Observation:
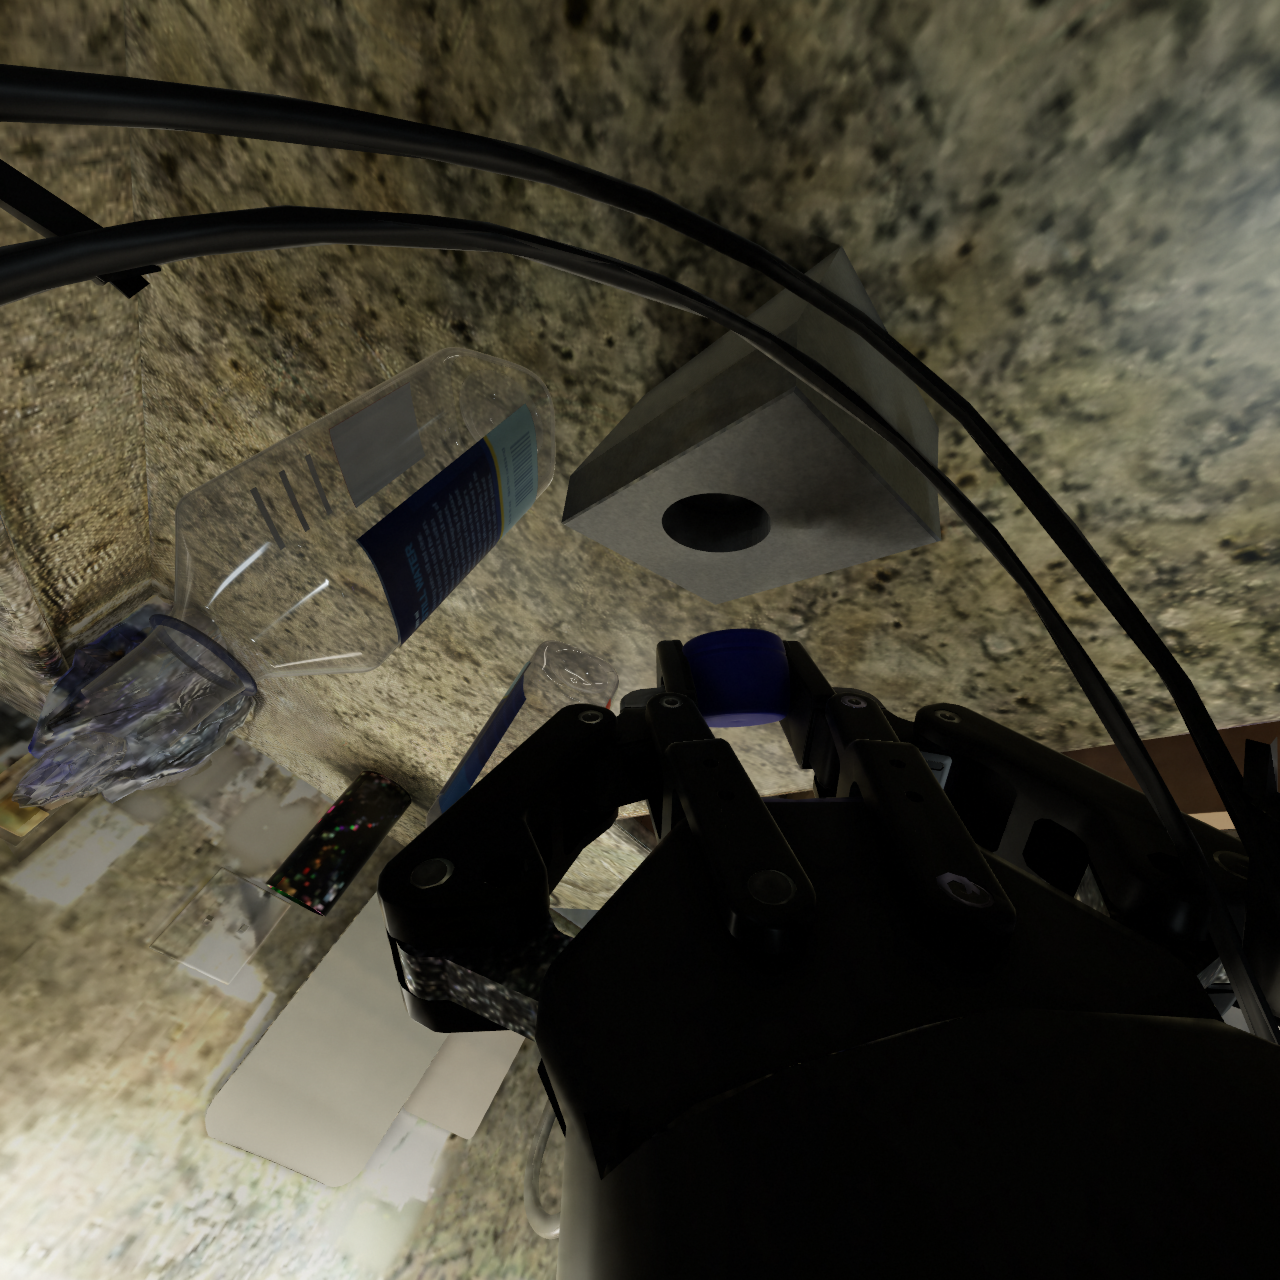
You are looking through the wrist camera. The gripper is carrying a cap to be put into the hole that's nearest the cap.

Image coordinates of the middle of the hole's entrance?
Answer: (715, 525)

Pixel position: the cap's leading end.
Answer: (730, 643)

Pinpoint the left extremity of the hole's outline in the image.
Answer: (661, 523)

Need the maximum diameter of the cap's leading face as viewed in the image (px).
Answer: 101

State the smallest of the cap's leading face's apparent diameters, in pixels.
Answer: 29

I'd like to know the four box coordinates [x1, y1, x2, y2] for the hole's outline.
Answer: [661, 493, 771, 552]

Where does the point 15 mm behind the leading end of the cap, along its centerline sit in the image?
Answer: (735, 692)

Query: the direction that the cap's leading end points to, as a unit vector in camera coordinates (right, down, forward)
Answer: [-0.04, -0.95, 0.30]

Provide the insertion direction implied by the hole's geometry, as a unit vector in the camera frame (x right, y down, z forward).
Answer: [0.11, -0.94, 0.33]

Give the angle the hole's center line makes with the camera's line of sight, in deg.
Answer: 58

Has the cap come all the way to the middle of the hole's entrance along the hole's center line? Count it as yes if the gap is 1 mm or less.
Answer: No

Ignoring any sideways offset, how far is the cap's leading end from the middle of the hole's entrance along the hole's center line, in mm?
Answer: 31 mm

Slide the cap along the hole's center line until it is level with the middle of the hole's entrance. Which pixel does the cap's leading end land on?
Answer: (736, 549)

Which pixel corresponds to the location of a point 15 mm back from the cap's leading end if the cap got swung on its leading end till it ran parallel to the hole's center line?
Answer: (727, 691)

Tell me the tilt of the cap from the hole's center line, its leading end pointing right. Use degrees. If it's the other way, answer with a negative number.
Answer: -9

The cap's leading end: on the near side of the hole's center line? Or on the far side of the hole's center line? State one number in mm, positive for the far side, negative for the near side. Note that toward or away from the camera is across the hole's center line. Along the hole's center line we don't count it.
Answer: 14

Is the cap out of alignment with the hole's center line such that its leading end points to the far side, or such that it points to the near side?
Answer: Near side

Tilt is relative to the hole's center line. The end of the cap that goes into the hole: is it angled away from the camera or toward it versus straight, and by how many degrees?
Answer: Toward the camera, 3°

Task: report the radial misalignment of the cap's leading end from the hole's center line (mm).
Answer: 15
